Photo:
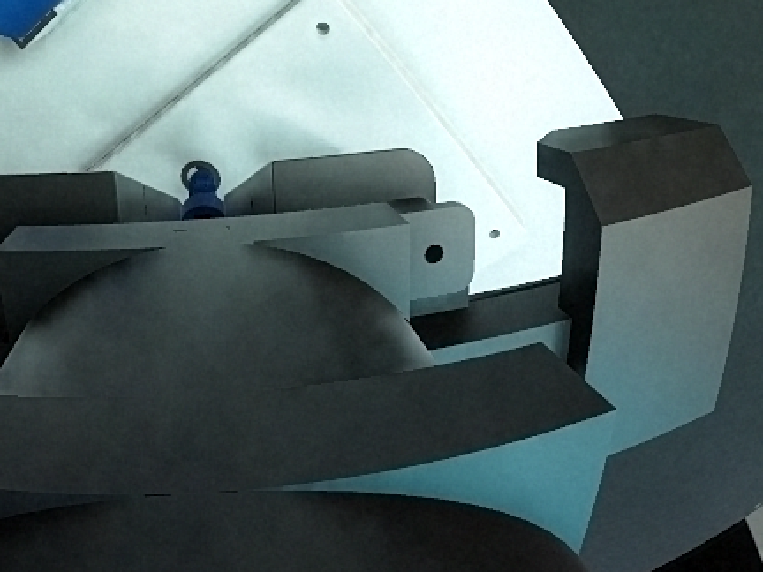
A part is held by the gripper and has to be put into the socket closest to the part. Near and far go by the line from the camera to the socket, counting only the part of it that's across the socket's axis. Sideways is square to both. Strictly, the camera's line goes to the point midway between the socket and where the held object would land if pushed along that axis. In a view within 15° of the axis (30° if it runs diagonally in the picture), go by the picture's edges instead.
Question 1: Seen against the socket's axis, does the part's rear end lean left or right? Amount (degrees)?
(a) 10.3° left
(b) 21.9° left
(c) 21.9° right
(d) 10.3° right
d
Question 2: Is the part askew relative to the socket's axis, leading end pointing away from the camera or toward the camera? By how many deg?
Away, 9.3°
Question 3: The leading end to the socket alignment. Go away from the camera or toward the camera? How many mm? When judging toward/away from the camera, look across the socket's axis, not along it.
Away, 3.6 mm
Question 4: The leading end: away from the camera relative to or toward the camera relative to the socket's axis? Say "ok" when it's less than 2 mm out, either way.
Toward
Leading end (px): (202, 181)
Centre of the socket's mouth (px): (200, 178)
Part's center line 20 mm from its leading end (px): (203, 211)
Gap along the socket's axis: 7.3 mm
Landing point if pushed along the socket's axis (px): (207, 170)
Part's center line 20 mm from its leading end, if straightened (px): (187, 216)
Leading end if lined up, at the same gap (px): (195, 189)
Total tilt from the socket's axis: 13.8°
